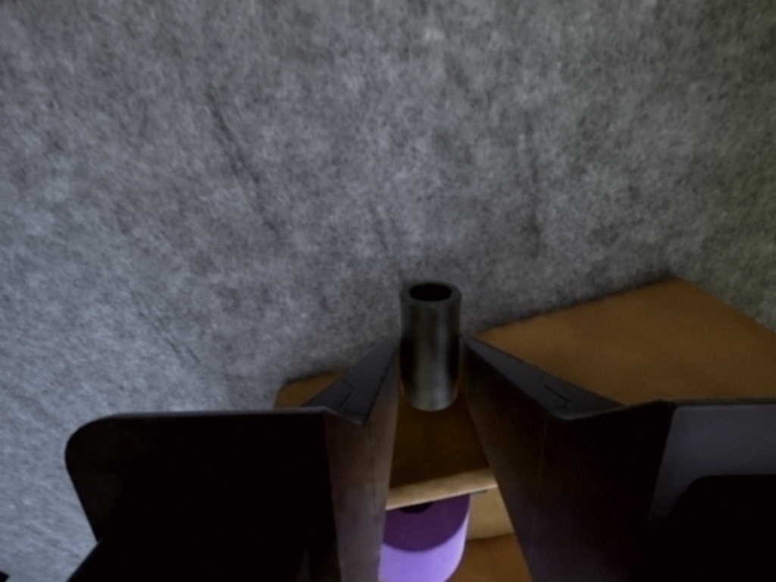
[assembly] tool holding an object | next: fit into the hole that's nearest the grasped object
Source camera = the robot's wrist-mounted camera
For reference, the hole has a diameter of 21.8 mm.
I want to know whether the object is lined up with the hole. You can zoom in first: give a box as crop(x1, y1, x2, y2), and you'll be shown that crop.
crop(210, 230, 530, 550)
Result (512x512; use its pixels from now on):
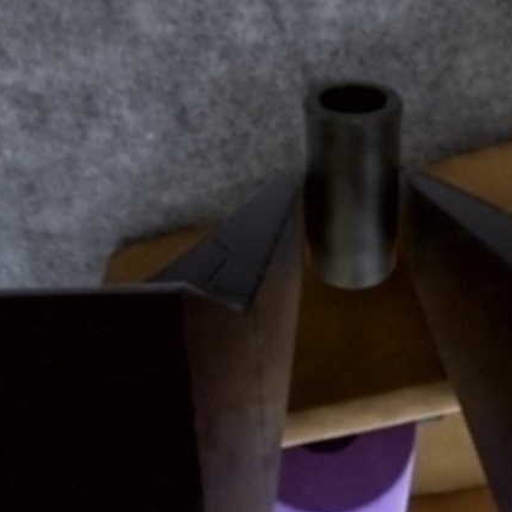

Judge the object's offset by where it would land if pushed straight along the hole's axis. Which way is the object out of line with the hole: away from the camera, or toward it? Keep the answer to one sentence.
It is out of line toward the camera.

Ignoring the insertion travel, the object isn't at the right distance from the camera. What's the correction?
Move it farther from the camera.

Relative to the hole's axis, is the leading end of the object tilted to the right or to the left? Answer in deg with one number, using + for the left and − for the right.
-1

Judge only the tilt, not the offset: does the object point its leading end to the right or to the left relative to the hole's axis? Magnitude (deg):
right, 1 degree

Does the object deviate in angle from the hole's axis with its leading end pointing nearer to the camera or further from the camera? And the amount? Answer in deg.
nearer, 5 degrees
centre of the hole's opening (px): [322, 408]
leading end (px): [350, 258]
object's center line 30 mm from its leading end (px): [352, 127]
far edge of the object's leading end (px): [349, 230]
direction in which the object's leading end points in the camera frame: [0.04, 0.91, 0.41]
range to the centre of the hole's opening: 16.1 cm
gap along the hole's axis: 56 mm
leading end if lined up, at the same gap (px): [323, 249]
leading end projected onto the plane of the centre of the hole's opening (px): [343, 417]
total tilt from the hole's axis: 5 degrees
